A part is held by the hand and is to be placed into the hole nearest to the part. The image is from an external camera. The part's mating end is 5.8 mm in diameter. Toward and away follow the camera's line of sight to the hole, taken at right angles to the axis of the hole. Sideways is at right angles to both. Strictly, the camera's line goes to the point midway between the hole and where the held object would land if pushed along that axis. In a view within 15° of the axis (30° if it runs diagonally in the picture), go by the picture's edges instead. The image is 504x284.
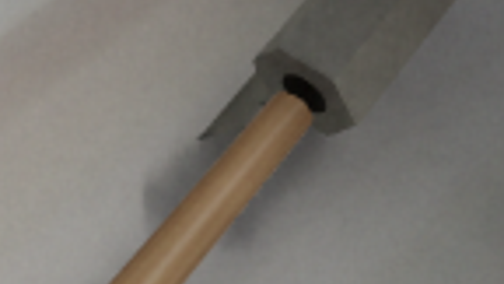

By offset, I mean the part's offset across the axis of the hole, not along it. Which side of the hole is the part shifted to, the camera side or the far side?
The far side, 1.5 mm.
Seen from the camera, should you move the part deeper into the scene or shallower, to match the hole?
Shallower
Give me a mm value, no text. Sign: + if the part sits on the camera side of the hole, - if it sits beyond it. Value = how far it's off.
-1.5
